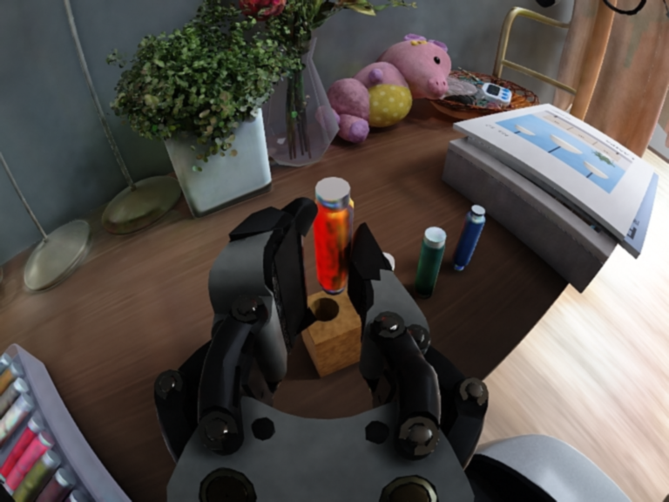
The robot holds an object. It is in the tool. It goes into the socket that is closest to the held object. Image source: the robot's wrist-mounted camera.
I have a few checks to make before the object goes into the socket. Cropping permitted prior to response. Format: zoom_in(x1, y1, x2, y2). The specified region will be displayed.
zoom_in(250, 140, 440, 330)
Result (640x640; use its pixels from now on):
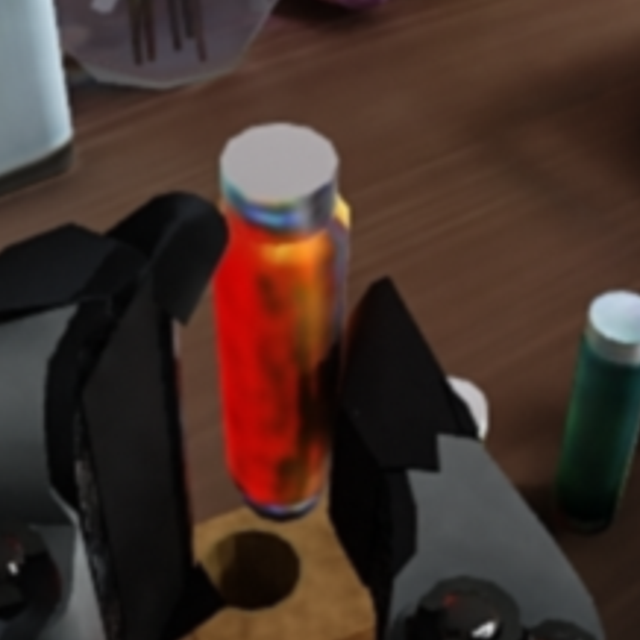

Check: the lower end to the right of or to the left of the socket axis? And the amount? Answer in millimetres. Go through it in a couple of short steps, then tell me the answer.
Lower end at (281, 487), socket at (251, 569)
Gap along the axis ≈ 21.8 mm
Pushed straight in, it lands at (285, 567)
Its miss has a component of 33.2 px to the right
Scale that way ≈ 6.08 px/mm
Offset = 33.2 / 6.08 = 5.5 mm
Answer: 5.5 mm right

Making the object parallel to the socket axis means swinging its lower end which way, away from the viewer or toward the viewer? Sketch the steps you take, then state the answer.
Lower end at (281, 487)
50 mm back along its center line: (279, 249)
If it were straight, that would be at (270, 220)
The difference has a component of 27.5 px toward the viewer
At about 5.57 px/mm, that's 27.5 / 5.57 = 4.9 mm
Its top leans asin(4.9 / 50) = 6° that way, so its lower end points away from the viewer
Answer: Toward

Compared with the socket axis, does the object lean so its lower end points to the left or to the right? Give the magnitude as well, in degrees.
1° left
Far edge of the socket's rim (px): (249, 529)
